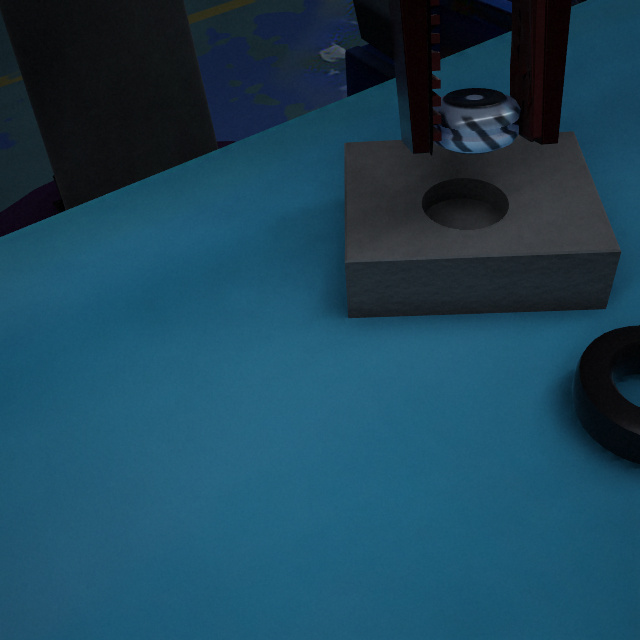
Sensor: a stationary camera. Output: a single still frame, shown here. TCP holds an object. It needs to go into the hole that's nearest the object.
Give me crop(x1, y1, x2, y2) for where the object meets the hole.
crop(310, 40, 560, 290)
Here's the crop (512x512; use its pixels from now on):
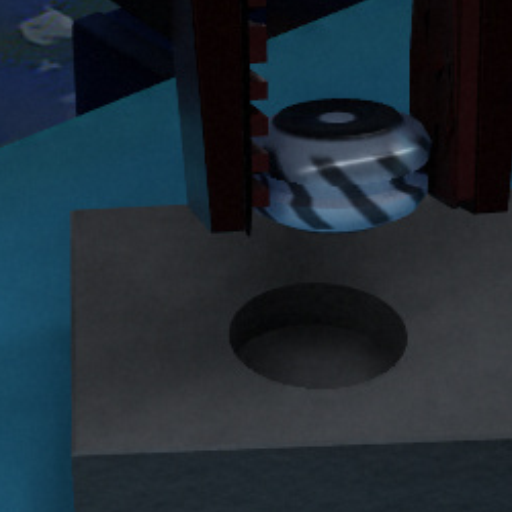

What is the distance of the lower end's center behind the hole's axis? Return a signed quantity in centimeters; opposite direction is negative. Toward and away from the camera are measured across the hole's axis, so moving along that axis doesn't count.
-0.24

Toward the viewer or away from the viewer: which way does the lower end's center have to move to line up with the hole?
Away

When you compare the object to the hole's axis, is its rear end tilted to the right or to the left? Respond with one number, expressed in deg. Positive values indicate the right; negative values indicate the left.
-2

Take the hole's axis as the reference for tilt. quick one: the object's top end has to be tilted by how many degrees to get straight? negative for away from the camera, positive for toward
+12°

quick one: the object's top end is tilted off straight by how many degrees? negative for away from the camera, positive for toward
-12°

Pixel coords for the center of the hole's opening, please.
[317, 333]

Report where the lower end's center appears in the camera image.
[333, 212]

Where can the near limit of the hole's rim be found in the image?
[312, 388]

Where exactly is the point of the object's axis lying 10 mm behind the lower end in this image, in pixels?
[336, 133]

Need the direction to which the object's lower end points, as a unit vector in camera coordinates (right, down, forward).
[0.07, 0.84, 0.54]

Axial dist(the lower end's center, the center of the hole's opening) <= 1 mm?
No

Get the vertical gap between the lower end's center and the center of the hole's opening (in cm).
2.06 cm

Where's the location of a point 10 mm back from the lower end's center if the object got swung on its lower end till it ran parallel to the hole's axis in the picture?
[339, 140]

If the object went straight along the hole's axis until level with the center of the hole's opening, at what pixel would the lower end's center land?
[322, 344]
